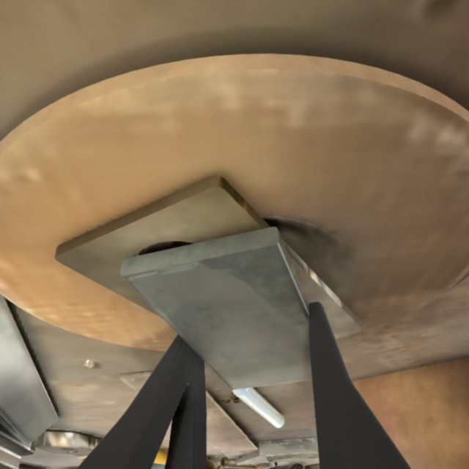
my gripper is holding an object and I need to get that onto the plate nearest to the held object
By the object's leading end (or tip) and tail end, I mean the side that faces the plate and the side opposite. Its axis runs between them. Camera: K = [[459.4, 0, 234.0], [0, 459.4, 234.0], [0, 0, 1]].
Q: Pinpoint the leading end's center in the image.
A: [247, 320]
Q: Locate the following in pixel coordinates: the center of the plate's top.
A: [239, 307]
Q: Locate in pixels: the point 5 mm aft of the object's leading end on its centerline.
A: [248, 336]
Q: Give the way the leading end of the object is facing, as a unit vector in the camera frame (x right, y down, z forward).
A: [-0.01, -0.79, 0.62]
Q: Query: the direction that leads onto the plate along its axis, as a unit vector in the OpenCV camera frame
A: [-0.06, -0.85, 0.53]
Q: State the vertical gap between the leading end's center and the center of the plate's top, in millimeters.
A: 6 mm
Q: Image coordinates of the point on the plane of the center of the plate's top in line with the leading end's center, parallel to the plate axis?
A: [246, 302]
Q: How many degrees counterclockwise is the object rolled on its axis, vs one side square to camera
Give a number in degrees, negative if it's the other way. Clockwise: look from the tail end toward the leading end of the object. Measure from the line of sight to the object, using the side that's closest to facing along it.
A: 16
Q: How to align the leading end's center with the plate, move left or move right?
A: Left
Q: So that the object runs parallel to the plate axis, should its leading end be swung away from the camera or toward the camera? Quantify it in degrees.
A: Toward, 6°
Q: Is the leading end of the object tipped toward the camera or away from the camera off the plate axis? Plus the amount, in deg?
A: Away, 6°
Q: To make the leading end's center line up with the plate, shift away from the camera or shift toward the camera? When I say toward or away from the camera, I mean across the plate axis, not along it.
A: Away
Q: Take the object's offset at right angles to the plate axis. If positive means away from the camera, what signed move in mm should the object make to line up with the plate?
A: +3 mm
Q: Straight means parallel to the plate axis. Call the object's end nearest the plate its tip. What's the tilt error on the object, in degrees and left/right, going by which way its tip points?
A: 2° right
